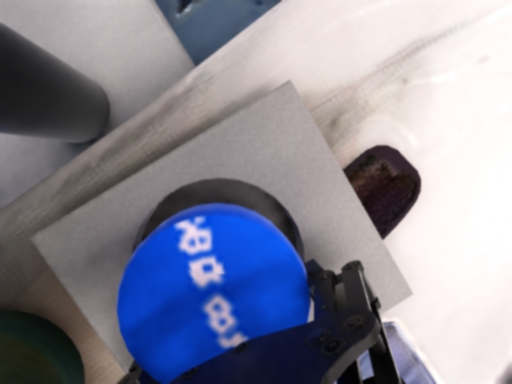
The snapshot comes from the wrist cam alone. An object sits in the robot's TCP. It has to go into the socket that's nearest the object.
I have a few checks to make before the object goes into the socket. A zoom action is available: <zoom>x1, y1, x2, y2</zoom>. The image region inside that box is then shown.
<zoom>80, 84, 380, 384</zoom>
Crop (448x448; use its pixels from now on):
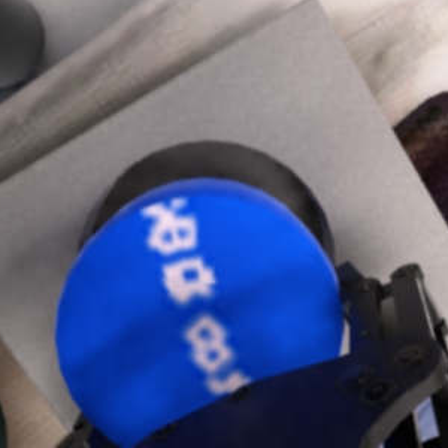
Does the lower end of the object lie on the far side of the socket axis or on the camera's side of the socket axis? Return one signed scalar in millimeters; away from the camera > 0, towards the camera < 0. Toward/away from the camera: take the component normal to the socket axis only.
8.1
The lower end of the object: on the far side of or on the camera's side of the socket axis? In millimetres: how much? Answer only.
8.1 mm to the far side
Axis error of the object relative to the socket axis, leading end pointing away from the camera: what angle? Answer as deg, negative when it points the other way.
-2
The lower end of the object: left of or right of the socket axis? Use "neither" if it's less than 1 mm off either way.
neither
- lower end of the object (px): (205, 299)
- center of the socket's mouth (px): (208, 270)
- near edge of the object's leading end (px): (211, 176)
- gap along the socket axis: 2.5 mm
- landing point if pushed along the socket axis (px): (205, 296)
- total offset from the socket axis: 8.2 mm
